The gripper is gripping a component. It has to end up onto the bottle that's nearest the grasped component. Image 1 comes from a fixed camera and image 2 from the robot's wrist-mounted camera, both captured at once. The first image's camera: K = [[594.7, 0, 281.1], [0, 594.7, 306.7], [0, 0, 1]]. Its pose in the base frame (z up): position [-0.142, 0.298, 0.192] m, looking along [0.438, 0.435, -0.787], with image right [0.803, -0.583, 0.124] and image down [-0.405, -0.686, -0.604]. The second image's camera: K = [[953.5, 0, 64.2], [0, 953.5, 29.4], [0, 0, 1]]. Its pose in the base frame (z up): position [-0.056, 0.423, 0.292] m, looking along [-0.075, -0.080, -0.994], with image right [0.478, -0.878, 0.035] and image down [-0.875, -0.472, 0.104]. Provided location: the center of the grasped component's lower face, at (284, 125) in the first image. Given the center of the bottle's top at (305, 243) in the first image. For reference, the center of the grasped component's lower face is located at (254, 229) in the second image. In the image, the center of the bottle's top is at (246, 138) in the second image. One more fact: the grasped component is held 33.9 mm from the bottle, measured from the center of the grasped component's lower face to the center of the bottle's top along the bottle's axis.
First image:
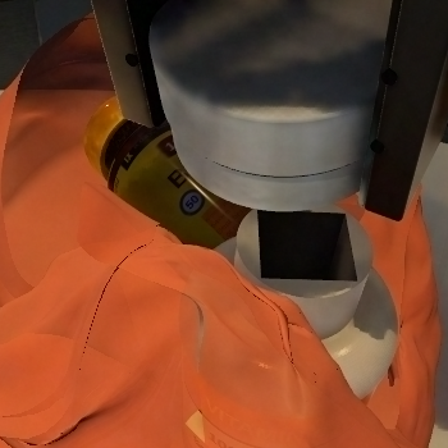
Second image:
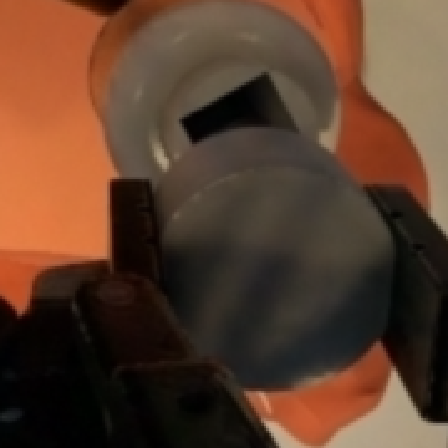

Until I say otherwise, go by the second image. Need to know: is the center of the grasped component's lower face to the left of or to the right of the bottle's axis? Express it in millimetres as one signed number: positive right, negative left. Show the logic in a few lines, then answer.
Leading end at (254, 229), bottle at (246, 138)
Gap along the axis ≈ 33.9 mm
Pushed straight on, it lands at (217, 179)
Its miss has a component of 28.5 px left
Scale that way ≈ 4.72 px/mm
Offset = 28.5 / 4.72 = 6.0 mm
Final answer: -6.0
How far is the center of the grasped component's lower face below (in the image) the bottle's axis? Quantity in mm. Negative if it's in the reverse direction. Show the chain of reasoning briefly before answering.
Leading end at (254, 229), bottle at (246, 138)
Gap along the axis ≈ 33.9 mm
Pushed straight on, it lands at (217, 179)
Its miss has a component of 40.1 px toward the bottom of the picture
Scale that way ≈ 4.66 px/mm
Offset = 40.1 / 4.66 = 8.6 mm
Final answer: 8.6
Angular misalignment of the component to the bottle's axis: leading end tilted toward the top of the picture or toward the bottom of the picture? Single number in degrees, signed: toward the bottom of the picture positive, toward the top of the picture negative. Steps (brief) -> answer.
Leading end at (254, 229)
10 mm back along its center line: (264, 257)
If it were straight, that would be at (268, 248)
The difference has a component of 9.2 px toward the bottom of the picture
At about 5.87 px/mm, that's 9.2 / 5.87 = 1.6 mm
Its rear end leans asin(1.6 / 10) = 9° that way, so its leading end points toward the top of the picture
Final answer: -9
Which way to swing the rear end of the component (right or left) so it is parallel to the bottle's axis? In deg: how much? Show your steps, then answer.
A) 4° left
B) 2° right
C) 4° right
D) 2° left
Leading end at (254, 229)
10 mm back along its center line: (264, 257)
If it were straight, that would be at (268, 248)
The difference has a component of 4.0 px left
At about 6.0 px/mm, that's 4.0 / 6.0 = 0.7 mm
Its rear end leans asin(0.7 / 10) = 4° that way, so its leading end points right
Final answer: C
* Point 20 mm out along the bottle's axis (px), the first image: (321, 174)
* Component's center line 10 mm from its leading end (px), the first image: (284, 76)
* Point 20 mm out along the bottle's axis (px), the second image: (270, 161)
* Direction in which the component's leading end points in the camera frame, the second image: [0.03, -0.26, 0.97]
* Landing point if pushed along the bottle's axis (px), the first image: (264, 257)
